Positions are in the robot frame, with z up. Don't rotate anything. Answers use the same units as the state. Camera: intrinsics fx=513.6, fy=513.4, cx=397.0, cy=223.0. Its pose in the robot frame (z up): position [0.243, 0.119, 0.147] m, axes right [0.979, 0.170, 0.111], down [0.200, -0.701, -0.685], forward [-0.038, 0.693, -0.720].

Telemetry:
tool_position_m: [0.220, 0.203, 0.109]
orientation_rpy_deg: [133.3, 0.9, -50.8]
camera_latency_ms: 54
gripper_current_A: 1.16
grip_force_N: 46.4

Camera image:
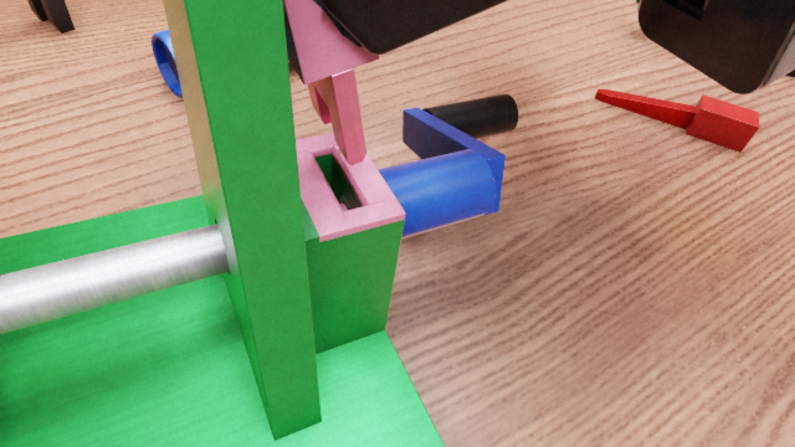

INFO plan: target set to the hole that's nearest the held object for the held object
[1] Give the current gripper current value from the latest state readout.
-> 1.16 A
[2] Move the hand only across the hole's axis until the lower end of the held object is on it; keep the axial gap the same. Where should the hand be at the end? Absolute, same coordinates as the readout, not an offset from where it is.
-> [0.220, 0.202, 0.109]
